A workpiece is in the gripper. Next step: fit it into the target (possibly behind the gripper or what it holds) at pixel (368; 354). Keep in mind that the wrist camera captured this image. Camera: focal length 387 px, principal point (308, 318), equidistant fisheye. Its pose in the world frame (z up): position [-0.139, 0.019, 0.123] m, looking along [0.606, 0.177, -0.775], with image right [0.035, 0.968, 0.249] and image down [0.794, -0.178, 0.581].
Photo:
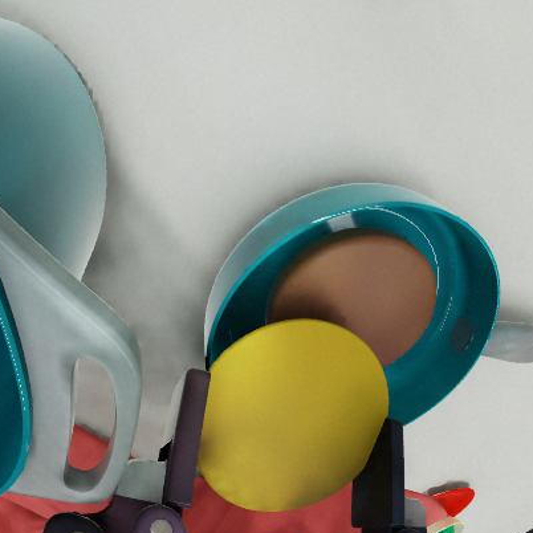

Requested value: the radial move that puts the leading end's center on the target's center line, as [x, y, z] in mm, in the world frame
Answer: [-4.5, 31.3, 0.0]
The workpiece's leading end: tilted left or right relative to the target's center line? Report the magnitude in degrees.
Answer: Left, 15°
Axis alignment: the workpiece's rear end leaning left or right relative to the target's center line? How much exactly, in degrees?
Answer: Right, 15°
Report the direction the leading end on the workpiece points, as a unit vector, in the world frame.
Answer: [0.43, -0.16, -0.89]
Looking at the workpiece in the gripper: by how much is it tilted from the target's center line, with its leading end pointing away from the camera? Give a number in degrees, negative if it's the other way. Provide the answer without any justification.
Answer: +23
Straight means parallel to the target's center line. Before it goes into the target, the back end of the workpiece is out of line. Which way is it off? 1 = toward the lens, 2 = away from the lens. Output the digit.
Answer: 1
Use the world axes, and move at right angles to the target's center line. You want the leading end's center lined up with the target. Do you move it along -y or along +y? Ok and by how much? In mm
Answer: +y, 31.3 mm
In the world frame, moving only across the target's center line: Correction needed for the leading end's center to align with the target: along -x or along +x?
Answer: -x
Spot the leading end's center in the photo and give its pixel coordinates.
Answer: (295, 423)
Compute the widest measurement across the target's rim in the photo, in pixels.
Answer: 306 px
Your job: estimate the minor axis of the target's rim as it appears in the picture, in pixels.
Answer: 217 px
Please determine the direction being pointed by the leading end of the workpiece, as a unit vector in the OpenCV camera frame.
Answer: [-0.36, -0.15, 0.92]
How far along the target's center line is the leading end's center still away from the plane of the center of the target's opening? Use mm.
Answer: 18.8 mm
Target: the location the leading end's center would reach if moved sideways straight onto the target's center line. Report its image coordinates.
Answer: (389, 392)
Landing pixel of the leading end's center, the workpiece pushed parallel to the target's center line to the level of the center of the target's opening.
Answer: (282, 381)
